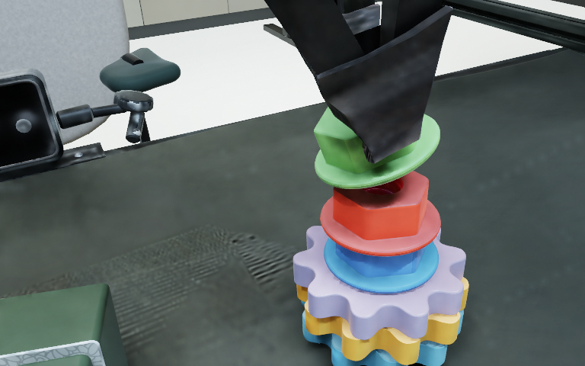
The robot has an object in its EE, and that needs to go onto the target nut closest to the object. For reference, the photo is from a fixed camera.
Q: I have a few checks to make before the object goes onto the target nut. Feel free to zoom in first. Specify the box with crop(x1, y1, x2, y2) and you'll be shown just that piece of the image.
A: crop(280, 50, 510, 280)
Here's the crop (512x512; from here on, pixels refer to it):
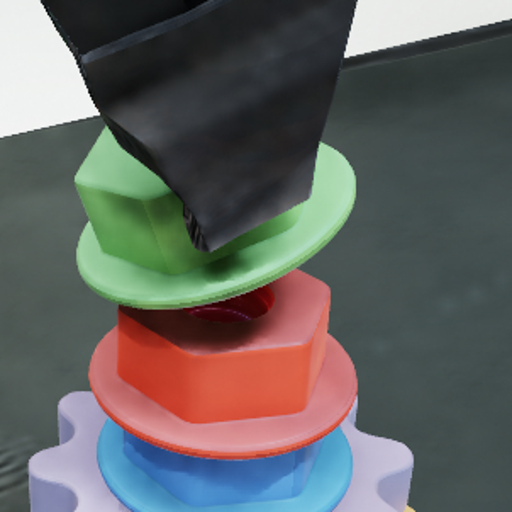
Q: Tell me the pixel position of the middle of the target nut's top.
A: (225, 294)
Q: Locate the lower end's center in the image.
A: (214, 225)
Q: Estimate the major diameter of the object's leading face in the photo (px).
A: 290
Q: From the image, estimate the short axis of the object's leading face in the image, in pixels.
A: 142
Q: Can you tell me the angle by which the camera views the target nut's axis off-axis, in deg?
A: 59
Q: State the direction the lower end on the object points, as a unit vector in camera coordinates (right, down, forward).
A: [0.37, 0.79, 0.49]
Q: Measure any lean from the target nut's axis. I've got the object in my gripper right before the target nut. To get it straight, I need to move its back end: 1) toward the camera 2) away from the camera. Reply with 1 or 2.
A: 2
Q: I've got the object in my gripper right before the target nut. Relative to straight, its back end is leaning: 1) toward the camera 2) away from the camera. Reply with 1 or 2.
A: 1
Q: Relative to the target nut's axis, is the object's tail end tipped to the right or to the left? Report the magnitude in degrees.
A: 20° left
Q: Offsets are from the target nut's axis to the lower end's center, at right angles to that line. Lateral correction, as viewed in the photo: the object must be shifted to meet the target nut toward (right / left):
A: Right
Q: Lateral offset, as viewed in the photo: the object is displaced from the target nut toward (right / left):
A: Left
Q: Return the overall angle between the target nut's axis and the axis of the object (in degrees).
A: 20
